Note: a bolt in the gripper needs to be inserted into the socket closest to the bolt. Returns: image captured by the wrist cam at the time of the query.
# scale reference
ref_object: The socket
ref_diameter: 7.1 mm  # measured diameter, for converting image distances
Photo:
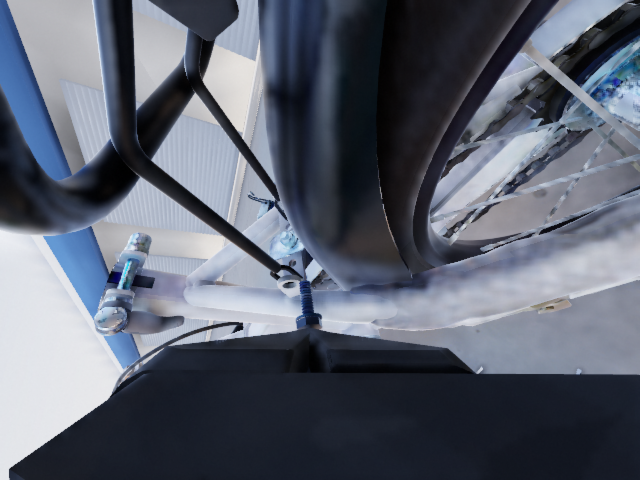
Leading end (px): (304, 283)
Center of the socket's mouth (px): (289, 285)
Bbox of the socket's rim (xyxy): [282, 281, 296, 288]
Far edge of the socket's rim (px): (290, 288)
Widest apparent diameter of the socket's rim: 14 px
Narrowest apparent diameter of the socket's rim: 6 px
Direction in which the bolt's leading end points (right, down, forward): [-0.14, -0.79, 0.60]
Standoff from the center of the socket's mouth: 2.3 mm
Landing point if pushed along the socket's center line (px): (304, 278)

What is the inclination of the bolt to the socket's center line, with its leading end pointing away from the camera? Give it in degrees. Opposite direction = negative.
0

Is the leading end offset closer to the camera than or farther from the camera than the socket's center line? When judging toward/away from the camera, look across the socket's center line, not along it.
Closer

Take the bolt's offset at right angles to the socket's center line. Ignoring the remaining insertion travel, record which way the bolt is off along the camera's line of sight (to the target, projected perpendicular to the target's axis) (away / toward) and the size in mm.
Toward, 5.1 mm
